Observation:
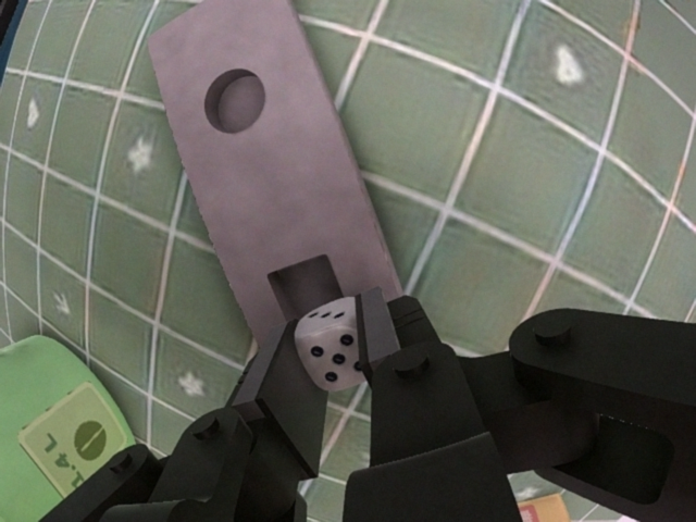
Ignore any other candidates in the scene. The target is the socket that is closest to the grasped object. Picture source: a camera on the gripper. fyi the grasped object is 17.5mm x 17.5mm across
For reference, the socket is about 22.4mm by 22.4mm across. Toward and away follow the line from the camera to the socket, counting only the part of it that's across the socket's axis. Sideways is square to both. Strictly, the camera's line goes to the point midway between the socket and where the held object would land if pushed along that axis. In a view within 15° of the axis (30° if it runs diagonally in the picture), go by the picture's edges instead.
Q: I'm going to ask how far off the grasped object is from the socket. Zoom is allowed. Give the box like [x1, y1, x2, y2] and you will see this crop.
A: [180, 180, 470, 470]
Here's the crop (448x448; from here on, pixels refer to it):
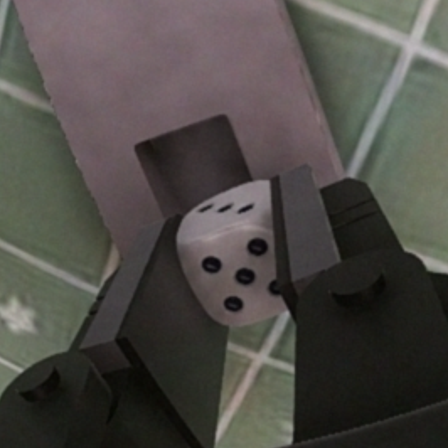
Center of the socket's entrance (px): (197, 176)
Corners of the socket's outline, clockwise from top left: (132, 144), (226, 112), (264, 208), (171, 234)
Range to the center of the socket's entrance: 11.5 cm
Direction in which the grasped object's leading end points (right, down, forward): [0.01, -0.23, 0.97]
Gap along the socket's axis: 0.019 m
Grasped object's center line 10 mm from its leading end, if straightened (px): (240, 256)
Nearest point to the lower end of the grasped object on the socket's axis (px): (175, 211)
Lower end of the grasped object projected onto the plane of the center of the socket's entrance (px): (259, 192)

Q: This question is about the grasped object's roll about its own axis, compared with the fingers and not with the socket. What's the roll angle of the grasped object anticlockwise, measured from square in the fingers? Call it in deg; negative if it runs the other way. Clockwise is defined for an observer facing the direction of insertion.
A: 1

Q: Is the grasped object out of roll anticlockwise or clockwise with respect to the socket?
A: Anticlockwise

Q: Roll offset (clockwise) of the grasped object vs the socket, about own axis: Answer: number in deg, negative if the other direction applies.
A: -4
